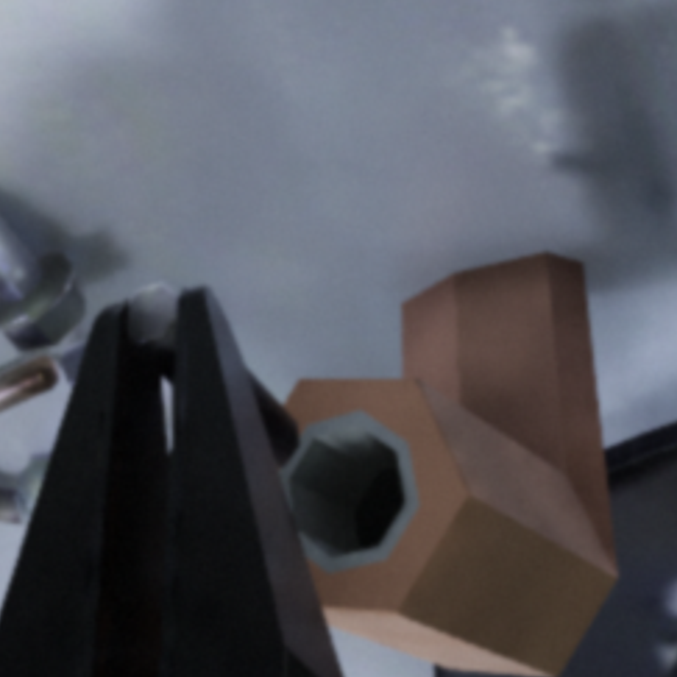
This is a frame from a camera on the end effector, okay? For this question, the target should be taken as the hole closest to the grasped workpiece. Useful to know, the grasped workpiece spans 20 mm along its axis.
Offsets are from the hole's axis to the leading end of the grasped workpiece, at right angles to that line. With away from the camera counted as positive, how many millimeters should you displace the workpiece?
-4 mm
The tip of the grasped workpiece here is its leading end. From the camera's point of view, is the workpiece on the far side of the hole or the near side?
The far side
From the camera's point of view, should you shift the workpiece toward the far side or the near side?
The near side
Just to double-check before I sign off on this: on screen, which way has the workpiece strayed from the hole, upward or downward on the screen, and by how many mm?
Upward, 1 mm
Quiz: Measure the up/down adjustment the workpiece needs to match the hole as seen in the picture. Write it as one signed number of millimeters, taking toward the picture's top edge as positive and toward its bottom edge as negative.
-1 mm
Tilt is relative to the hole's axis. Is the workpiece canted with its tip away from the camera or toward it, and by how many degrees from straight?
Tip toward the camera, 5°
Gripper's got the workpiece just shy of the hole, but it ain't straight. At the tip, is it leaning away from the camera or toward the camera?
Toward
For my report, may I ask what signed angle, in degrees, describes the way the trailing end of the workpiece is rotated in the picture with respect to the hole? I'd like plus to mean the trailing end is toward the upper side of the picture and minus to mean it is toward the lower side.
+11°
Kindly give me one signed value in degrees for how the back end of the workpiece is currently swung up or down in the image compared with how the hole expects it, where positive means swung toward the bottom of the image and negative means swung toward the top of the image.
-11°
